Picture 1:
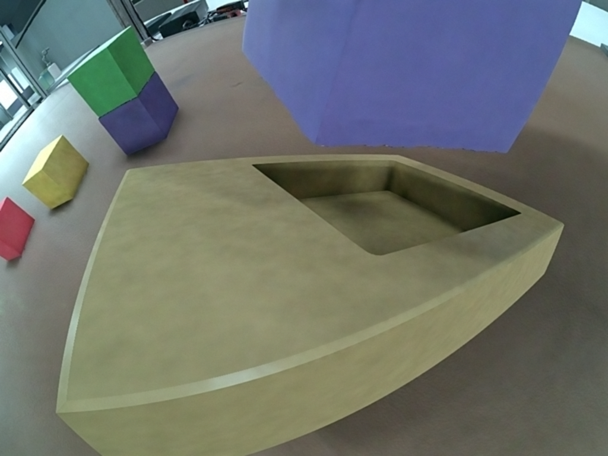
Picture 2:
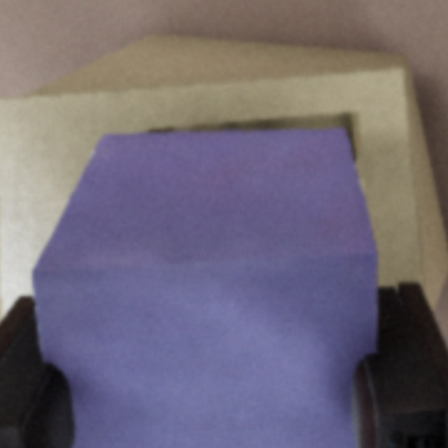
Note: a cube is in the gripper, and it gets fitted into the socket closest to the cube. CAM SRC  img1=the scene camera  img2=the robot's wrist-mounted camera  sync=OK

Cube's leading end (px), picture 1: (372, 90)
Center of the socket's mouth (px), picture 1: (388, 184)
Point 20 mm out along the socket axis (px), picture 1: (398, 117)
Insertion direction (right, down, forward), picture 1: [-0.07, 0.90, 0.43]
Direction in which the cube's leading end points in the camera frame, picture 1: [-0.19, 0.67, 0.72]
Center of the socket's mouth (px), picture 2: (258, 228)
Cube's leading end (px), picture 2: (228, 233)
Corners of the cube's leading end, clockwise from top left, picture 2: (101, 132), (346, 125), (344, 326), (117, 335)
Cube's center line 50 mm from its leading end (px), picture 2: (216, 372)
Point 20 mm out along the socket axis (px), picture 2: (260, 238)
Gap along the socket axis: 26.4 mm
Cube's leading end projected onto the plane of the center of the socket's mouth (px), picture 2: (230, 221)
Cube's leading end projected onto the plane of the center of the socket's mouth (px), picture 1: (361, 183)
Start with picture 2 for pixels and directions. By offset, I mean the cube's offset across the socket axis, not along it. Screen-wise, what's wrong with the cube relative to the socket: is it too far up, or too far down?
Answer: It's too far up on the screen.
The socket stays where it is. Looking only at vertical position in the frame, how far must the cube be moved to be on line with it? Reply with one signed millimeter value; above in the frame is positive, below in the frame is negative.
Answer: -2.1 mm
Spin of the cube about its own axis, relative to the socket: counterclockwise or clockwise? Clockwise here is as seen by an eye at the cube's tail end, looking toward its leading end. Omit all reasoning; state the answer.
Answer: Clockwise
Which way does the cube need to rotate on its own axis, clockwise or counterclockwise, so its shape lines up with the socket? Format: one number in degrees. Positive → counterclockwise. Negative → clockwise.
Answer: 2.8
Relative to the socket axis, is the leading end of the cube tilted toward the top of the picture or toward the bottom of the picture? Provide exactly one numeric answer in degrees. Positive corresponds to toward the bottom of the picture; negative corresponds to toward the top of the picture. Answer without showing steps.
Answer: -22.9
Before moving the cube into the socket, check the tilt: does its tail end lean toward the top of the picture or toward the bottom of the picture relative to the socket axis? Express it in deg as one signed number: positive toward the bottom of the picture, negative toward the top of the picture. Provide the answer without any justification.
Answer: 22.9
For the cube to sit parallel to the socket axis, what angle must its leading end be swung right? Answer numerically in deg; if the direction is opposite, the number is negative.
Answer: -1.2
